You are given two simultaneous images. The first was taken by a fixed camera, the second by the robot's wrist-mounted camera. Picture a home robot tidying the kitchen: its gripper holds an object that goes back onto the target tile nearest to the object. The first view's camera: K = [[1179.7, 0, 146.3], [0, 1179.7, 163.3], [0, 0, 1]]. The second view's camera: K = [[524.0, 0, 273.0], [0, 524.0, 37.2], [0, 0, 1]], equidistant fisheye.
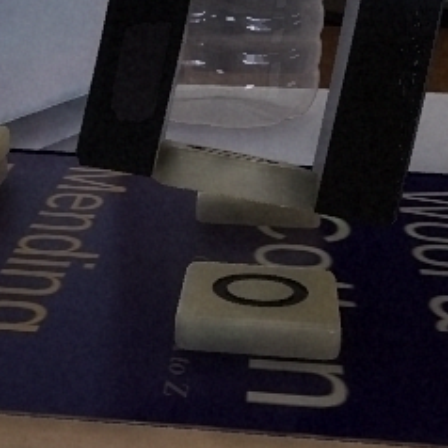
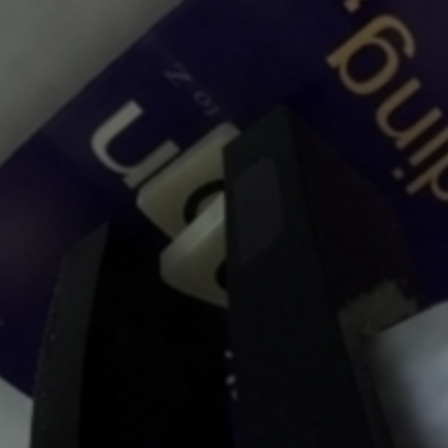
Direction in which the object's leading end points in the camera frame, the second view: [-0.13, -0.46, 0.88]
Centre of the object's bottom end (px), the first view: (225, 189)
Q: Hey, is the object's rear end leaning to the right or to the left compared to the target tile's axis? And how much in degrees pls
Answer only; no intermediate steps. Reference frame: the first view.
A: 8 degrees right
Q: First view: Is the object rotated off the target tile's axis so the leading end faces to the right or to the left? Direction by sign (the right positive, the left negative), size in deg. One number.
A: -8
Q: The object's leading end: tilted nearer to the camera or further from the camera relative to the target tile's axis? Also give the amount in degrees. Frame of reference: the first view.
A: 13 degrees nearer
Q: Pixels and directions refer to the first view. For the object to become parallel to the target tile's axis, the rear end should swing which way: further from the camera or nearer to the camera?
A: Nearer
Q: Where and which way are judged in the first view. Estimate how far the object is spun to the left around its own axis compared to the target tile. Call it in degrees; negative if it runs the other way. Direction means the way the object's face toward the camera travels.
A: -13
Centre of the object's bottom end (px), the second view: (257, 245)
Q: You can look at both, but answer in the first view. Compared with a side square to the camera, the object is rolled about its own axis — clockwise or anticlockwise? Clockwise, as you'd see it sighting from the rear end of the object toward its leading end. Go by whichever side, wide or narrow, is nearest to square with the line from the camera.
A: Anticlockwise
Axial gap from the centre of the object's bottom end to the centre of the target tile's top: 12.1 mm
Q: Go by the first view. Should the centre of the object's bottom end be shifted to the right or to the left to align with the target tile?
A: Right
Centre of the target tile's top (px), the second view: (221, 211)
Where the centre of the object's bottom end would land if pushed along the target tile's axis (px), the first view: (221, 283)
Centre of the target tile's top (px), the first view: (259, 290)
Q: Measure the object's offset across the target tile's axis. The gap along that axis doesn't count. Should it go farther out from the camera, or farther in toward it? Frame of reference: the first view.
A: Farther in toward the camera, 1.4 mm.
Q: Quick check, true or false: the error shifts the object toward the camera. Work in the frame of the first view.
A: False
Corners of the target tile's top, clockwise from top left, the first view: (187, 257), (336, 267), (343, 327), (173, 315)
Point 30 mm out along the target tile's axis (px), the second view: (226, 357)
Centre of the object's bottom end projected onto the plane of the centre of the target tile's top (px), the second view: (251, 199)
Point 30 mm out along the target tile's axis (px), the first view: (273, 47)
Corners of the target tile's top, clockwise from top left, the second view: (130, 204), (227, 128), (311, 214), (216, 281)
